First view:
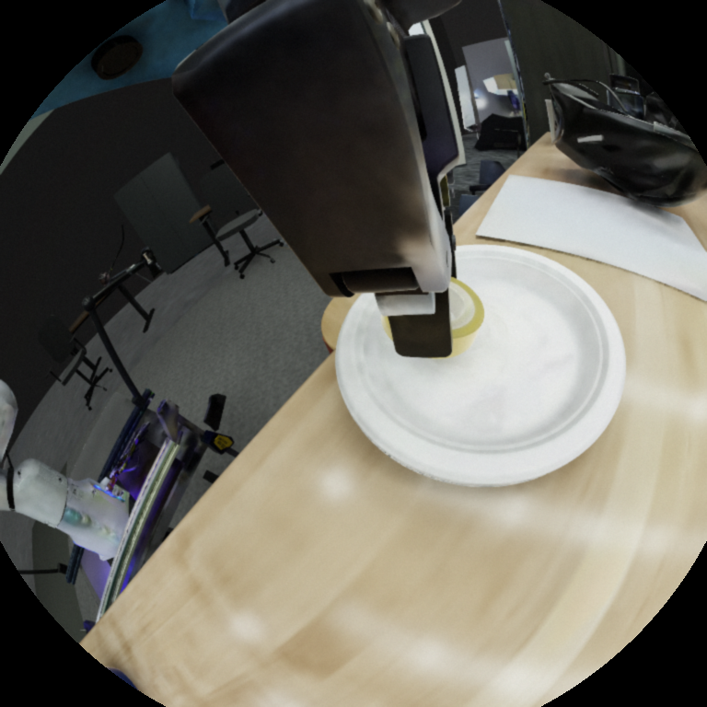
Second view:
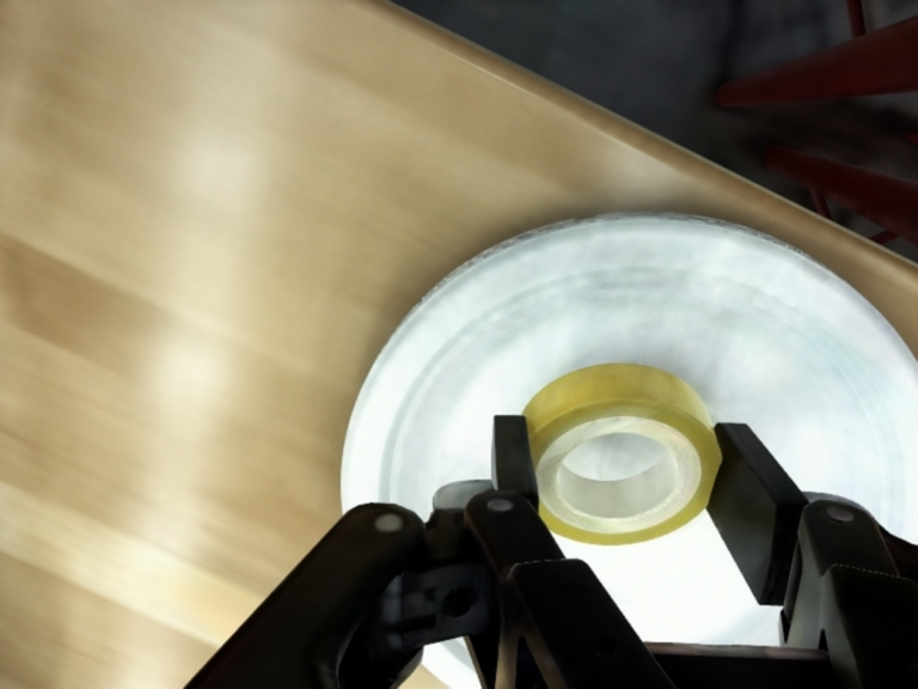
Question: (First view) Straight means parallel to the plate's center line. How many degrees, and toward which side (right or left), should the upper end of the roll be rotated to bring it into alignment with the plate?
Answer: 17.1° to the left
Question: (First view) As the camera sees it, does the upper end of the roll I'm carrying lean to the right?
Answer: Yes
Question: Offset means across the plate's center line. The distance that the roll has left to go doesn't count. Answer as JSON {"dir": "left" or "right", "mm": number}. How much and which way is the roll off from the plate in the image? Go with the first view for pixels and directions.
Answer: {"dir": "left", "mm": 26.4}
